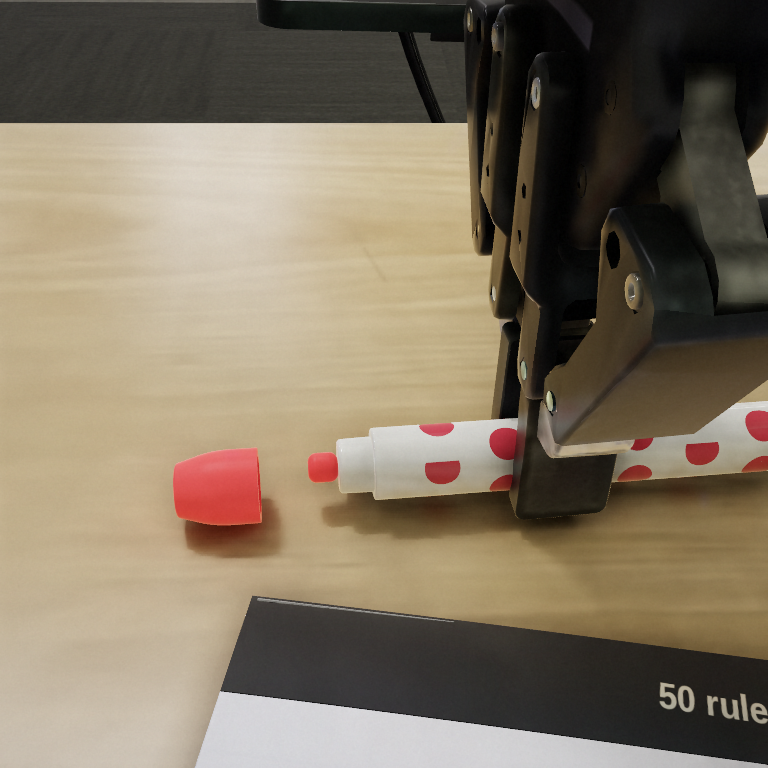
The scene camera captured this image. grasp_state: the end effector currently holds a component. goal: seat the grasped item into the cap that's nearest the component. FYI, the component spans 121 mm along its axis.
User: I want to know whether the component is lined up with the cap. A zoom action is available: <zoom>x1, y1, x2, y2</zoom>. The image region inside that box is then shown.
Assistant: <zoom>230, 340, 540, 650</zoom>
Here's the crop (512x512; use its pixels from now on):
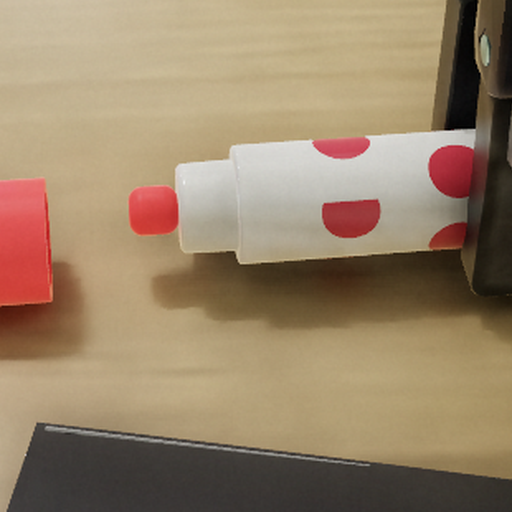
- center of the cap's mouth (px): (48,239)
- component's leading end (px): (128,212)
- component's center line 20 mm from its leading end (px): (269,202)
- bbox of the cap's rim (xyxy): [44, 191, 51, 286]
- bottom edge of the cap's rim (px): (50,288)
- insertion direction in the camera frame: [-0.99, 0.06, -0.10]
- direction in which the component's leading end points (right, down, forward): [-0.99, 0.06, -0.09]
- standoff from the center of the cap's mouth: 11.4 mm
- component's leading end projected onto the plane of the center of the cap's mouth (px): (47,217)
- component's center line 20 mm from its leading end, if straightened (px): (269,202)
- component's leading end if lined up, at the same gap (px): (129,233)

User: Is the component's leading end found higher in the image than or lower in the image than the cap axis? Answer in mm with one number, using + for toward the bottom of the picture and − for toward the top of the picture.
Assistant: -3.0

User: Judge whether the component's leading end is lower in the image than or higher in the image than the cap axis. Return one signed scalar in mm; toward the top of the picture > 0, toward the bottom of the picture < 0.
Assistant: 3.0

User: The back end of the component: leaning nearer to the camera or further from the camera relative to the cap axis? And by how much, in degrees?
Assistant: nearer, 0.4°

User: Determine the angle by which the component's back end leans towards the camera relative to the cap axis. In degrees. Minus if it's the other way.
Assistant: 0.4

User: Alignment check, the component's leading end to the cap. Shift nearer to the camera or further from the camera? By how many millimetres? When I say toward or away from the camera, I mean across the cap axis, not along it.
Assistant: Hard to tell from this view: probably between 13.0 mm nearer and 13.0 mm further. A closer look or another angle would help.
